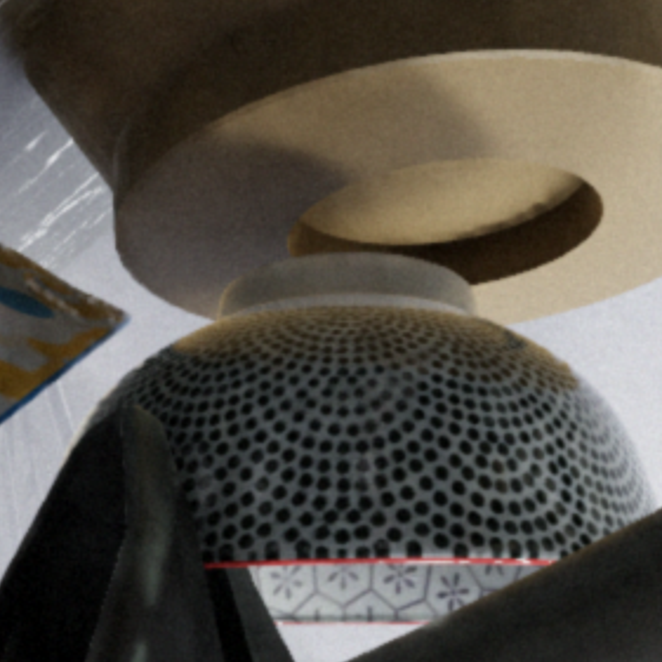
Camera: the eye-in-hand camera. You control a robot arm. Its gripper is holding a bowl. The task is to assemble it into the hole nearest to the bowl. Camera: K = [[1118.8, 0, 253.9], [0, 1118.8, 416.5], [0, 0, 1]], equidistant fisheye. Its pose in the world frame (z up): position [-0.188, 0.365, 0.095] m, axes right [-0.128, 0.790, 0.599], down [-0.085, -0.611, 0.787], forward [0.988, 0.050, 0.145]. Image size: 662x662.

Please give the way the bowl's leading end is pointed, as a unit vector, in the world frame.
[0.33, 0.61, -0.72]

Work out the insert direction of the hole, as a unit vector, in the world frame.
[0.34, 0.55, -0.76]

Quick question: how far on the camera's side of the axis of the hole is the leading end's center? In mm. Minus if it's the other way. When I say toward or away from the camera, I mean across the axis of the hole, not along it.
6.3

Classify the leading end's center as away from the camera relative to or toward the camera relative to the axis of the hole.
Toward

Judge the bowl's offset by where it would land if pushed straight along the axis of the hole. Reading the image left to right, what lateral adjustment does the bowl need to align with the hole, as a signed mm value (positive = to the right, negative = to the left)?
+20.8 mm

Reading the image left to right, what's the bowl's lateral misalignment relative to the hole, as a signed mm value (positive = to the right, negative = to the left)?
-20.8 mm

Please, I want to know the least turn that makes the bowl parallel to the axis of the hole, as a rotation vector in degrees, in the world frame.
[-4, 0, -2]

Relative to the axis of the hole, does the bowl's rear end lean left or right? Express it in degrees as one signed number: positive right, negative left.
-4

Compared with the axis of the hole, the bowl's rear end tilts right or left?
Left

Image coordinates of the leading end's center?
(347, 299)

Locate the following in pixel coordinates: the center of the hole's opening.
(446, 233)

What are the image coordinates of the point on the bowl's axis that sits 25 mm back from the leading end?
(349, 425)

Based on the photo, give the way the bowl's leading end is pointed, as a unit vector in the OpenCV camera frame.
[0.01, -0.97, 0.25]

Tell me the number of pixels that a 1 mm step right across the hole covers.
5.0

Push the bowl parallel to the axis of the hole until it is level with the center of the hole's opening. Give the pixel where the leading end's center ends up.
(340, 232)

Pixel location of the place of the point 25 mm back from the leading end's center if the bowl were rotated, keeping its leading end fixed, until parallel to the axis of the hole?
(360, 425)
